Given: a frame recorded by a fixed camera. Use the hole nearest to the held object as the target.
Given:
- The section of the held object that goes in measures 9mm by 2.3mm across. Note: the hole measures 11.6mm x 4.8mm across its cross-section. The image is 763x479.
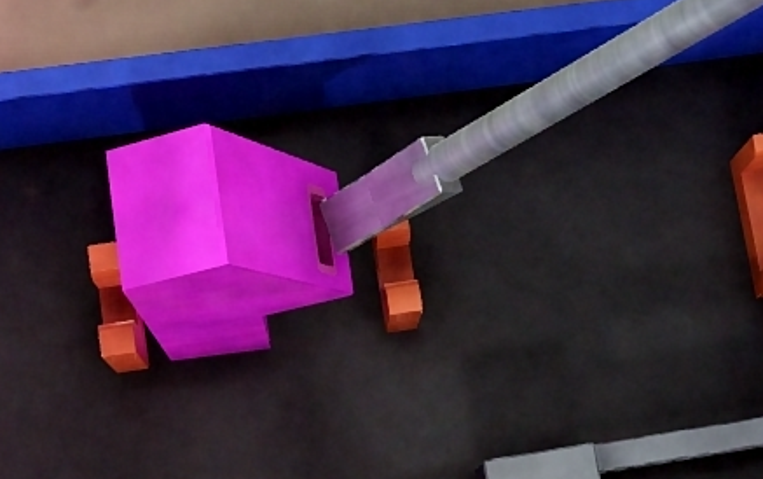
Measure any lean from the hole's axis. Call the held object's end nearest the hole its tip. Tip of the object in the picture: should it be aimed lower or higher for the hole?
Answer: higher
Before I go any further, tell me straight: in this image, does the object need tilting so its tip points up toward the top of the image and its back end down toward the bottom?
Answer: Yes
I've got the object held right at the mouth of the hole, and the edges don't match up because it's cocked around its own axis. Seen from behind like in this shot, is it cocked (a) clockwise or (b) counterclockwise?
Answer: b
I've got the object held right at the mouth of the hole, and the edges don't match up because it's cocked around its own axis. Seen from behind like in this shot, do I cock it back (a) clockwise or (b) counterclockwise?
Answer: a
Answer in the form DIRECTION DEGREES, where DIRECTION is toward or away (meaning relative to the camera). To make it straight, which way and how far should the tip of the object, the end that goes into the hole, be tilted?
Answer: toward 17.9
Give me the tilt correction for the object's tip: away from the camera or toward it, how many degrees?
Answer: Toward the camera, 17.9°
